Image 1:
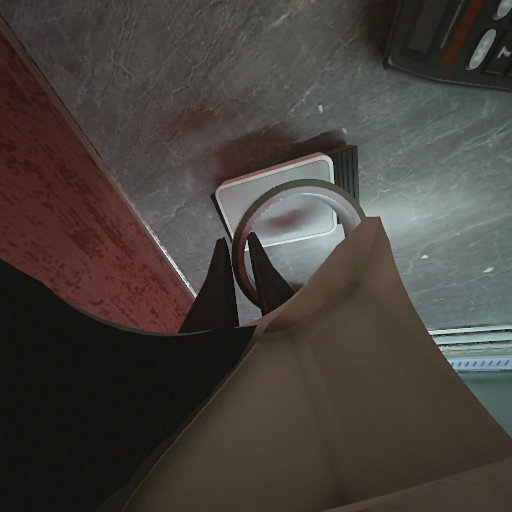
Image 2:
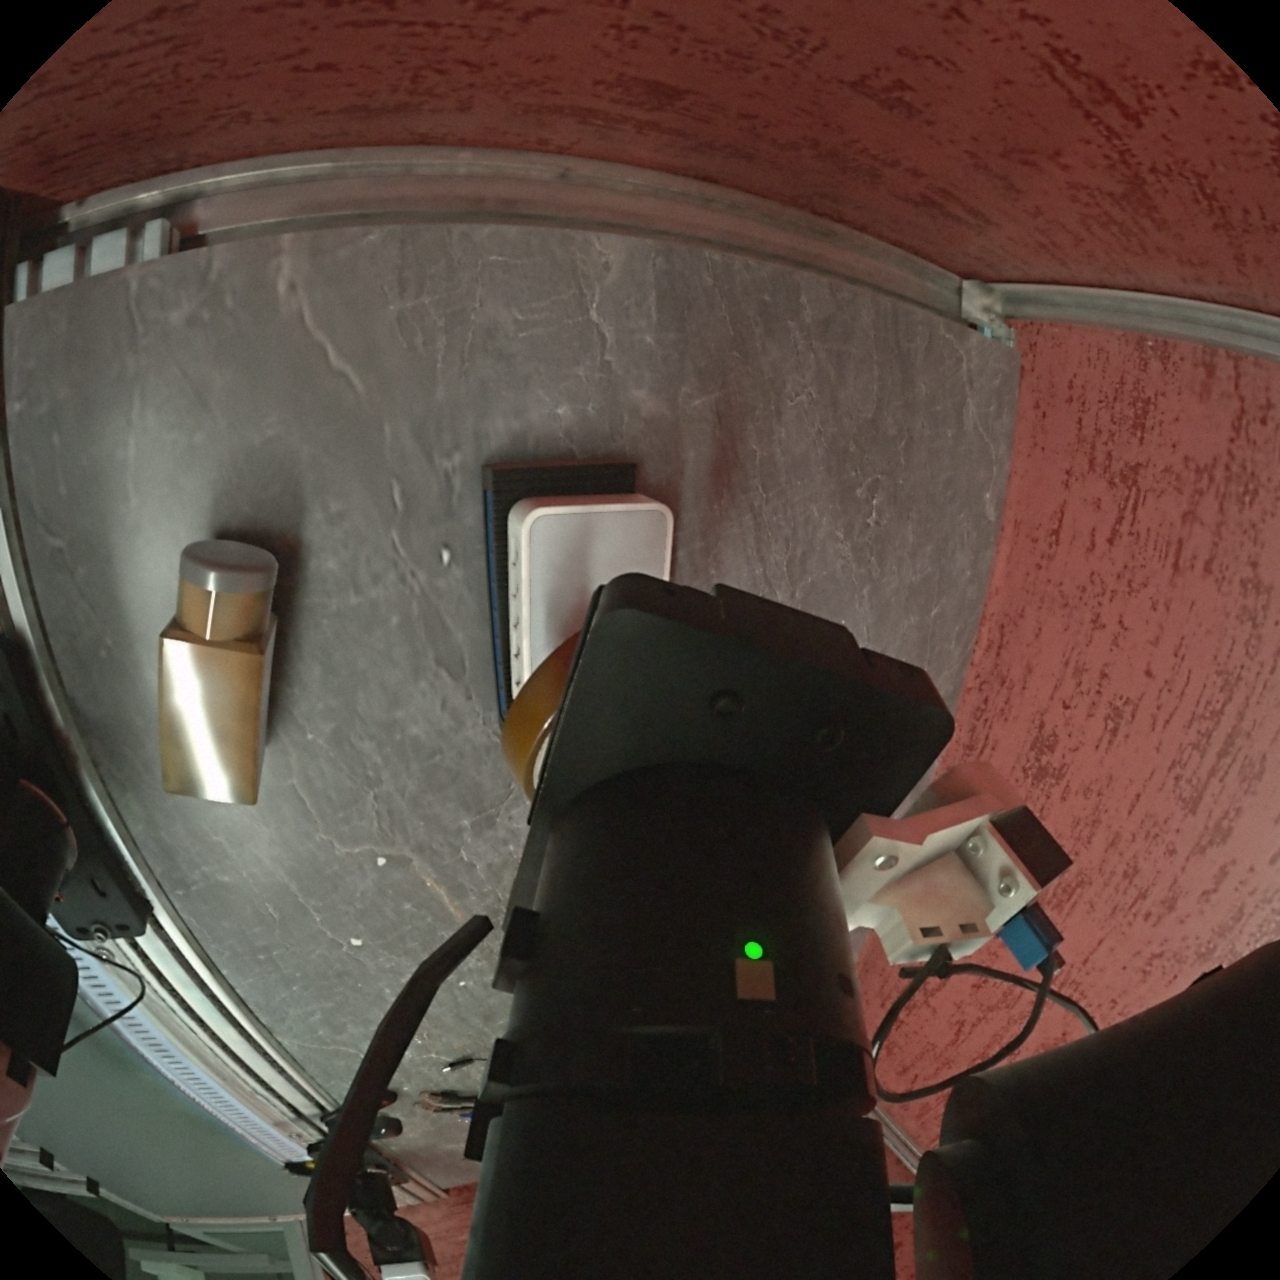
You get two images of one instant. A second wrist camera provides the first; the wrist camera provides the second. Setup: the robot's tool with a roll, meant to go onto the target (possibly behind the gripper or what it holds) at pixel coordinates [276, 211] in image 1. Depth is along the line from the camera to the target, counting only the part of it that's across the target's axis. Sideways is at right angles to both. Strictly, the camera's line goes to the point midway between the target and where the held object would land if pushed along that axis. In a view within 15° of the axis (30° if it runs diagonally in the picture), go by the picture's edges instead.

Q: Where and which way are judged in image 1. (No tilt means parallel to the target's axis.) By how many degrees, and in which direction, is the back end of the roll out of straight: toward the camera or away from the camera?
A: 16°, toward the camera
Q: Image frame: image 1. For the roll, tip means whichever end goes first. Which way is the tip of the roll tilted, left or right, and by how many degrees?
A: Left, 16 degrees
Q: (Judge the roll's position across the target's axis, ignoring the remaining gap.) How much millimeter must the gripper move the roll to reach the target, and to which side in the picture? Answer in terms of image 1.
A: 14.3 mm to the left
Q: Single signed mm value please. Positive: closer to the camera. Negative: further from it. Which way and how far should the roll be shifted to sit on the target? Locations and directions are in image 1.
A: 12.6
